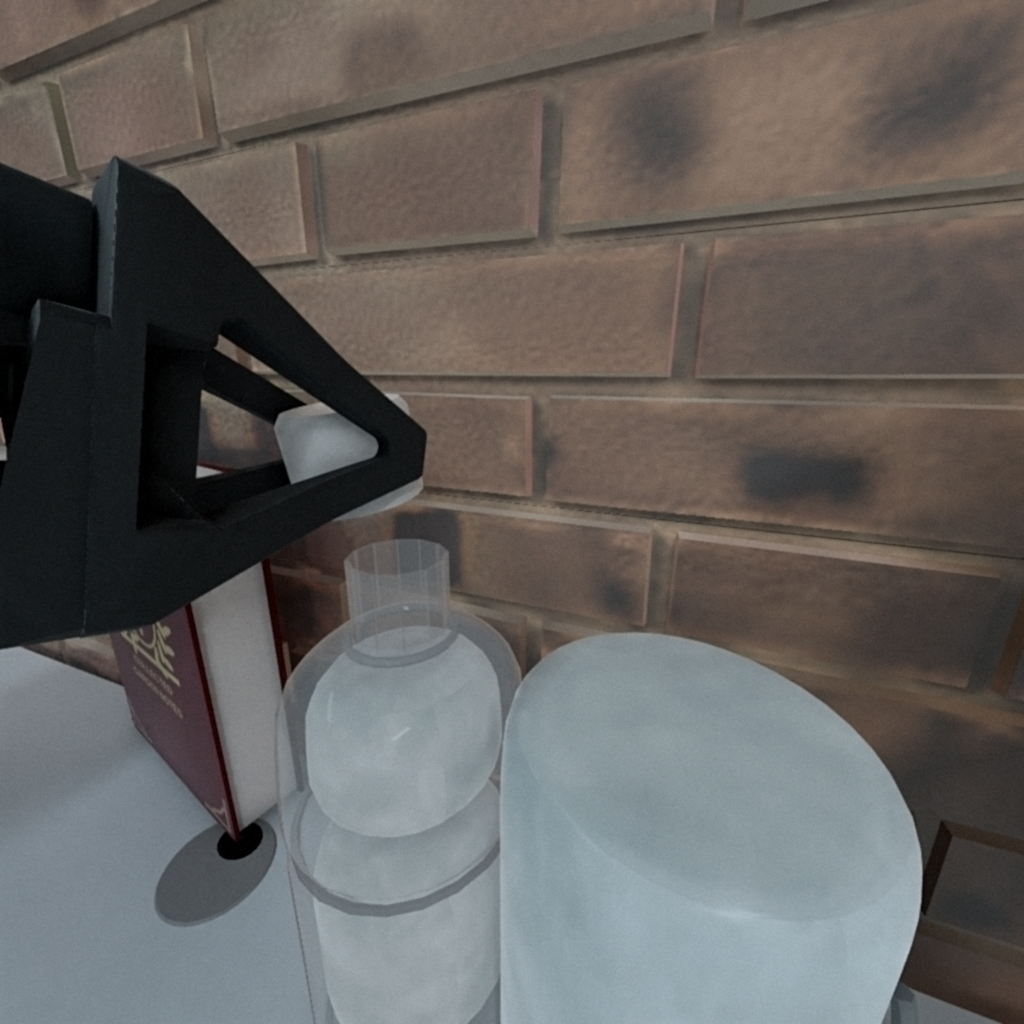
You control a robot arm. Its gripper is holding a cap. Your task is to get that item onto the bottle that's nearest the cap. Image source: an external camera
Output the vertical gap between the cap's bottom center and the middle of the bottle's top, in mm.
18.4
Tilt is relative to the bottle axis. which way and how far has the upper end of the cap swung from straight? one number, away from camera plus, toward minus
-4°
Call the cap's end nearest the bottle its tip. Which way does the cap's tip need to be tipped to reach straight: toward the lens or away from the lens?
Toward the lens, by 4°.
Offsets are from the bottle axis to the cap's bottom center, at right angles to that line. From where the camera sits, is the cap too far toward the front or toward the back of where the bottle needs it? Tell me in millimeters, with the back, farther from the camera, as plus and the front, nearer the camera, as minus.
+7.5 mm
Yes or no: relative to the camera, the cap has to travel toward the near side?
Yes
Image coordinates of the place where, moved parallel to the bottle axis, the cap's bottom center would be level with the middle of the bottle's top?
[368, 550]
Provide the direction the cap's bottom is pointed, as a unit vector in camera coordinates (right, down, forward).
[0.12, 0.91, 0.39]
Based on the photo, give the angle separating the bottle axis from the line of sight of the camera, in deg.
69
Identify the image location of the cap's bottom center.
[364, 496]
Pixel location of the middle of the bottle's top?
[397, 555]
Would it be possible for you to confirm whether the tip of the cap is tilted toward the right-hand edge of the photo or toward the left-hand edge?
It is tilted toward the right-hand edge.
